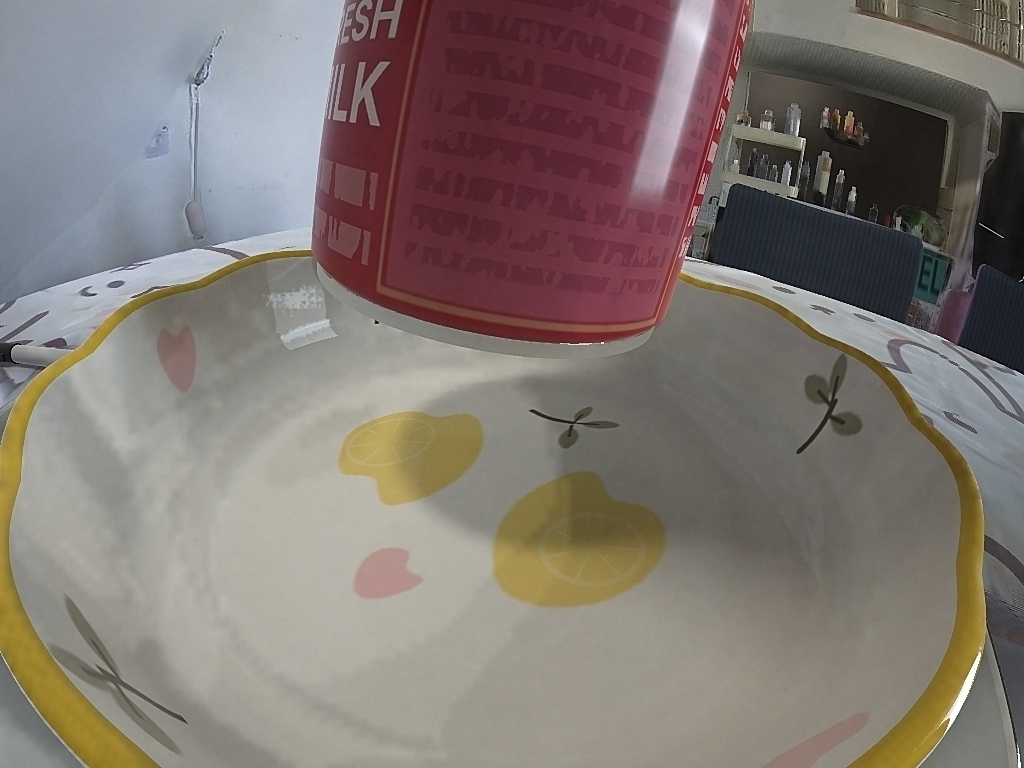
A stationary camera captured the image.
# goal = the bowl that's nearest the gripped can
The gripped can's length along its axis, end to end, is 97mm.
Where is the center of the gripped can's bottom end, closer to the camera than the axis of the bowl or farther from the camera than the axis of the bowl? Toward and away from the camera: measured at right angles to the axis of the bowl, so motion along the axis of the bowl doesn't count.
farther
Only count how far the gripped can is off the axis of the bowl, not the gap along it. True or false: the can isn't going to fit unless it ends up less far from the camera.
True
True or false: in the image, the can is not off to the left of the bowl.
False
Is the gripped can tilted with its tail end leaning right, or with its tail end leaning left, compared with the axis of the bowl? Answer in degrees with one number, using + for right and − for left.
7
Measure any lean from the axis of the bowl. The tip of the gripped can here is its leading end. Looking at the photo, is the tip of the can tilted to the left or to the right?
To the left.
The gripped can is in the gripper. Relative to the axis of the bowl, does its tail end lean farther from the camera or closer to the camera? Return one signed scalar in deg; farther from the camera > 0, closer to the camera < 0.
-3
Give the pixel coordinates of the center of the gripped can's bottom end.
(489, 277)
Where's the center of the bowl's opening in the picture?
(501, 329)
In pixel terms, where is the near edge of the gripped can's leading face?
(478, 350)
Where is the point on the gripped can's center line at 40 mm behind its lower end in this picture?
(535, 60)
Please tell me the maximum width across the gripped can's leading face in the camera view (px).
341 px
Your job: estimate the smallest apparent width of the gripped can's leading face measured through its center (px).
110 px
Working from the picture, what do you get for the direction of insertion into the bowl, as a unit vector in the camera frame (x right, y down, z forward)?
[-0.09, 0.89, 0.45]
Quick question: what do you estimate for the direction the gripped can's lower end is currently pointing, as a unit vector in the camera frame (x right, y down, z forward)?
[-0.20, 0.85, 0.48]
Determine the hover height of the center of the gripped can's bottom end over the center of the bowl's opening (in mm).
4.7 mm
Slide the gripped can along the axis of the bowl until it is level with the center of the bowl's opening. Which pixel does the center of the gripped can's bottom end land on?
(487, 301)
